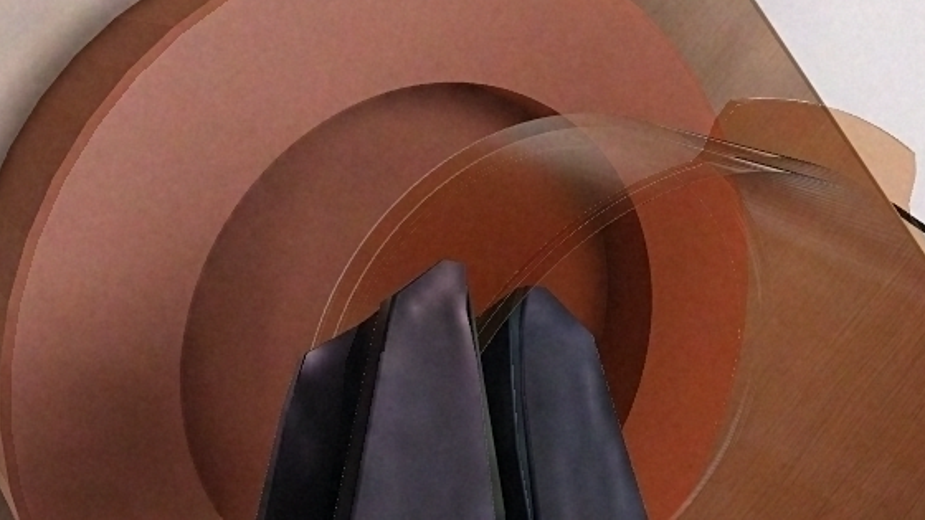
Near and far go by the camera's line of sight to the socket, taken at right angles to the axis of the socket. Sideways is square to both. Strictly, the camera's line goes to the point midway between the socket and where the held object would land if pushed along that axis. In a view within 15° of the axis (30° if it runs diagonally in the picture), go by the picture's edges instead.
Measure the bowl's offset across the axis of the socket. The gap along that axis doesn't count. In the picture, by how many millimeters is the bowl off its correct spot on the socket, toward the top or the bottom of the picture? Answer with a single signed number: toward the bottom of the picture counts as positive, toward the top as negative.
-4 mm

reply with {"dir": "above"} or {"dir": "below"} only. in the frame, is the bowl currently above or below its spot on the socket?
{"dir": "above"}

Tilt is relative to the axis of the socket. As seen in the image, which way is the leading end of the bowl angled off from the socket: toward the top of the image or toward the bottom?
top

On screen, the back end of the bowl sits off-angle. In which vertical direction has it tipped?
Down

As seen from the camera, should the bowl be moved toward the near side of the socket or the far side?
near

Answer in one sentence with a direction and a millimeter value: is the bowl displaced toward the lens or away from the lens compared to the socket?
It is displaced 6 mm away from the lens.
